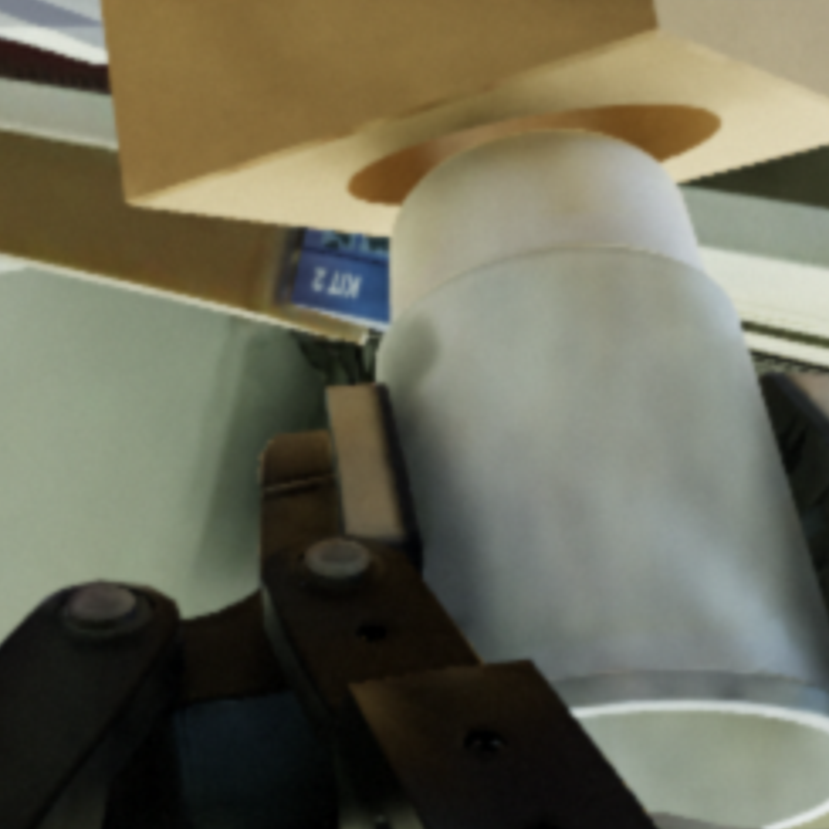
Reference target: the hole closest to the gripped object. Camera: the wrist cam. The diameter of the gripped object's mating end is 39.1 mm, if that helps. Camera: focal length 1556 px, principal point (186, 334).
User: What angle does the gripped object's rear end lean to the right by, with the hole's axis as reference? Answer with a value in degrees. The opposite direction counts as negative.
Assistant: 0
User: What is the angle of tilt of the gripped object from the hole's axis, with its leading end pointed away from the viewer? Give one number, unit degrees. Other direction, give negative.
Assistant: 27
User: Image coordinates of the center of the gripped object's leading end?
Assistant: (530, 204)
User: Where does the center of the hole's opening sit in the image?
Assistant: (529, 160)
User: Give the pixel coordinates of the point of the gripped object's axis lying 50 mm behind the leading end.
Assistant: (592, 599)
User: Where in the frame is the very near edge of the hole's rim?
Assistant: (523, 117)
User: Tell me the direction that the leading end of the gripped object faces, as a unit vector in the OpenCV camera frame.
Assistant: [0.00, -0.83, 0.56]
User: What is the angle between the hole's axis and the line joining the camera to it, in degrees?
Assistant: 78°
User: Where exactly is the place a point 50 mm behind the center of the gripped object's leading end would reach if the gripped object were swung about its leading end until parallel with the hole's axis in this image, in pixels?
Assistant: (599, 635)
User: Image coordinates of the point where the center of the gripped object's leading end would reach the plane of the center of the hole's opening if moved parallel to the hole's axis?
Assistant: (521, 151)
